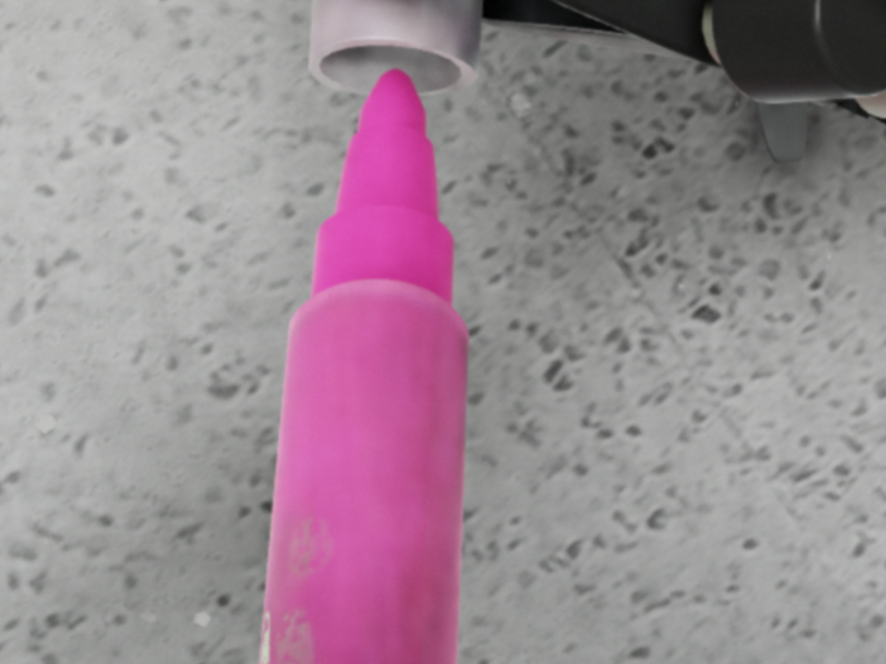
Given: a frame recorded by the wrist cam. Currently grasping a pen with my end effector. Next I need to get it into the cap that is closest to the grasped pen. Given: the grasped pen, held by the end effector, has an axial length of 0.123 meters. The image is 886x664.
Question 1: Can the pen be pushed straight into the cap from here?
Not yet. Swing the pen's tail end 17.4° to the far side, pivoting on its leading end. Then guide it straight in.
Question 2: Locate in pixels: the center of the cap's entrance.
[390, 70]
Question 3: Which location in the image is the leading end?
[395, 72]
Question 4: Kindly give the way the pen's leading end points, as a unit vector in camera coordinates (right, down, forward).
[0.06, -0.93, 0.37]
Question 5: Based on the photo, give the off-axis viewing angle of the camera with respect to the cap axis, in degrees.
71.0°
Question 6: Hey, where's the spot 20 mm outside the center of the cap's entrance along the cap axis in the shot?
[376, 294]
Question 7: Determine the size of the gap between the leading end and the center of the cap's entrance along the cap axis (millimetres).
0 mm
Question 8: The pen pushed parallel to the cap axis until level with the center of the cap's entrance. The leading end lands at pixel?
[396, 67]
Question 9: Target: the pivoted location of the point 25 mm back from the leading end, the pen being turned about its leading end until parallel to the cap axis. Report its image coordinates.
[378, 354]
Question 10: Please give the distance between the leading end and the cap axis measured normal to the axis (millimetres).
1 mm
